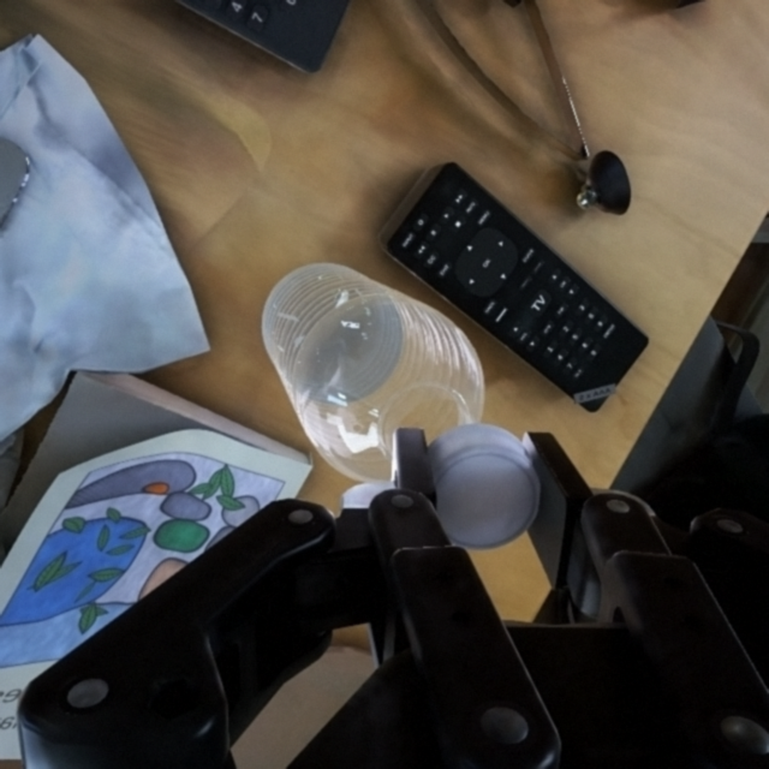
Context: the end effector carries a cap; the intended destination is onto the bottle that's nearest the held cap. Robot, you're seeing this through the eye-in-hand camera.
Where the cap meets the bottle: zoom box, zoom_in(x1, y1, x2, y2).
zoom_in(310, 350, 570, 610)
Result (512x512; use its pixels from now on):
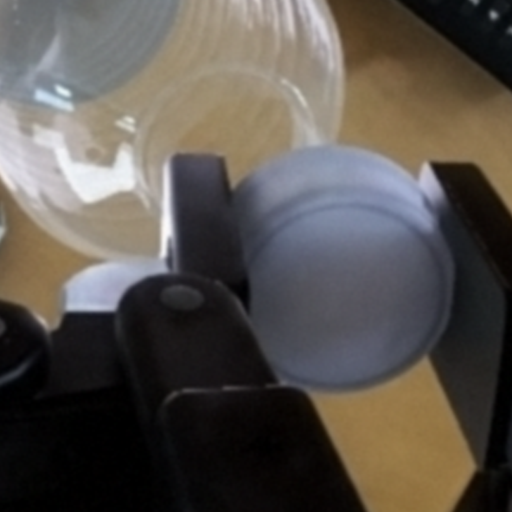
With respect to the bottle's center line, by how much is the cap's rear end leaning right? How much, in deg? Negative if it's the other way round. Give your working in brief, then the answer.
Leading end at [323, 250]
10 mm back along its center line: [337, 289]
If it were straight, that would be at [356, 283]
The difference has a component of 18.2 px left
At about 8.12 px/mm, that's 18.2 / 8.12 = 2.2 mm
Its rear end leans asin(2.2 / 10) = 13° that way, so its leading end points right
Final answer: -13
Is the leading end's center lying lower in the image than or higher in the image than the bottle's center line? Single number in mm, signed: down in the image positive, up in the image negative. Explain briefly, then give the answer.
Leading end at [323, 250], bottle at [228, 156]
Gap along the axis ≈ 30.0 mm
Pushed straight on, it lands at [245, 171]
Its miss has a component of 16.4 px down in the image
Scale that way ≈ 6.6 px/mm
Offset = 16.4 / 6.6 = 2.5 mm
Final answer: 2.5
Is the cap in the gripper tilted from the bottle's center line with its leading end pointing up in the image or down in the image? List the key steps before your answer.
Leading end at [323, 250]
10 mm back along its center line: [337, 289]
If it were straight, that would be at [356, 283]
The difference has a component of 5.2 px down in the image
At about 7.97 px/mm, that's 5.2 / 7.97 = 0.7 mm
Its rear end leans asin(0.7 / 10) = 4° that way, so its leading end points up in the image
Final answer: up
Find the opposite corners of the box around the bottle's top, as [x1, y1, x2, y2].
[135, 63, 318, 246]
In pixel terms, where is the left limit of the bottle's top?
[133, 165]
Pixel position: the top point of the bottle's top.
[230, 62]
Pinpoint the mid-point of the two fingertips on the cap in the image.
[313, 223]
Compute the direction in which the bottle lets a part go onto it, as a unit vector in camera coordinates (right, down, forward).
[-0.25, -0.25, 0.93]
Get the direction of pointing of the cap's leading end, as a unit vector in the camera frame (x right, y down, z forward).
[-0.03, -0.32, 0.95]
